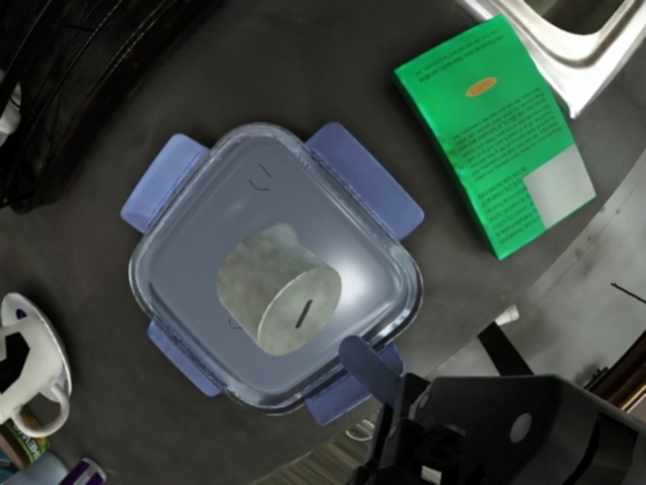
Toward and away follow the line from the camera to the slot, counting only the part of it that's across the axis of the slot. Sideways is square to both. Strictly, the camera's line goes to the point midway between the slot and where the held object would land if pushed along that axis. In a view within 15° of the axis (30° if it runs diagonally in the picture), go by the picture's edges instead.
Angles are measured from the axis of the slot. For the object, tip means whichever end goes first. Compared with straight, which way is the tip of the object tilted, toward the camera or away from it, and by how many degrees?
Away from the camera, 5°
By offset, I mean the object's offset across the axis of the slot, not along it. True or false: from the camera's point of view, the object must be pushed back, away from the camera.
False
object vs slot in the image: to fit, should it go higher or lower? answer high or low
low
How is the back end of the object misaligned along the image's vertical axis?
Tilted down
